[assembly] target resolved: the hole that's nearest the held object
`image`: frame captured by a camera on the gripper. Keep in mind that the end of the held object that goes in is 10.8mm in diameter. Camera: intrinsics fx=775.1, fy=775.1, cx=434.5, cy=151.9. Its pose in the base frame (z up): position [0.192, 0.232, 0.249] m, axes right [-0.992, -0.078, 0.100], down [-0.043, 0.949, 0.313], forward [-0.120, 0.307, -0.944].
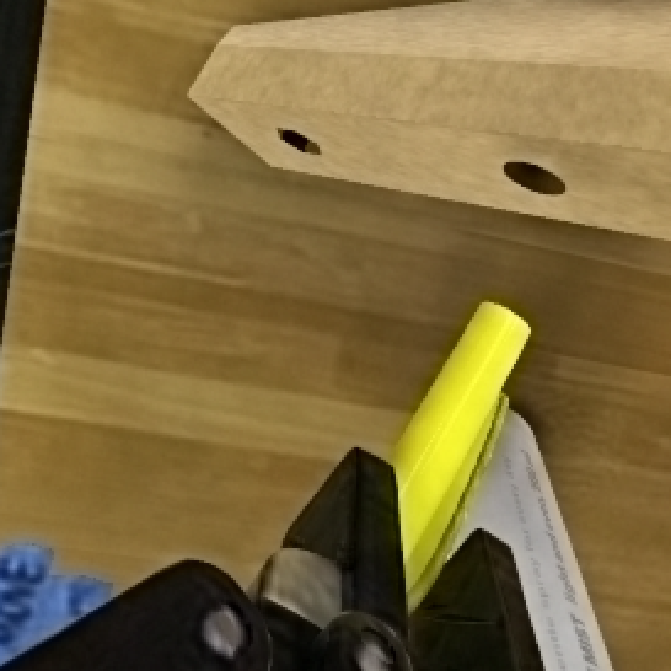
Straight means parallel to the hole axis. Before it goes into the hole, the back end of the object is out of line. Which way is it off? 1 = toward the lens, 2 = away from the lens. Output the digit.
1
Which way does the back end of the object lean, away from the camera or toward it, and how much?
Toward the camera, 4 degrees.
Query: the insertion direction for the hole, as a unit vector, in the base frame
[-0.39, -0.72, -0.57]
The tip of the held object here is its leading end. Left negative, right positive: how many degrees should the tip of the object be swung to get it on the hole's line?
-8°
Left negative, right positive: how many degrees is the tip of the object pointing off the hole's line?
8°
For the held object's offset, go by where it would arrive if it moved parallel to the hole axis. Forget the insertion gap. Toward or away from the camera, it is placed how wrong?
Too much toward the camera
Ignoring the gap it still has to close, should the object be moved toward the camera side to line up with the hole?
No
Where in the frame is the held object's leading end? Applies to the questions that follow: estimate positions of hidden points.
[506, 317]
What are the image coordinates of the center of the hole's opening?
[534, 178]
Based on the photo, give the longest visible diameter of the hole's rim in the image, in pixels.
67
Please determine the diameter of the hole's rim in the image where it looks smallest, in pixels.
25
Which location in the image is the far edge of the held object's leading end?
[502, 324]
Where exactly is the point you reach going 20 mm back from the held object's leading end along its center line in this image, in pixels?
[453, 412]
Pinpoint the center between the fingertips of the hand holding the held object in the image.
[395, 535]
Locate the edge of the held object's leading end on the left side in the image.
[481, 303]
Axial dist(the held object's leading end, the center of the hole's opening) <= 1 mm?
No
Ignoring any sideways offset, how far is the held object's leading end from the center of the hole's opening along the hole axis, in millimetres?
31.0 mm
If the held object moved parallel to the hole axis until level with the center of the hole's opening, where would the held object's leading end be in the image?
[559, 175]
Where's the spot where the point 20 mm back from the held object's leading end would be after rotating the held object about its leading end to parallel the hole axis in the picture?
[467, 421]
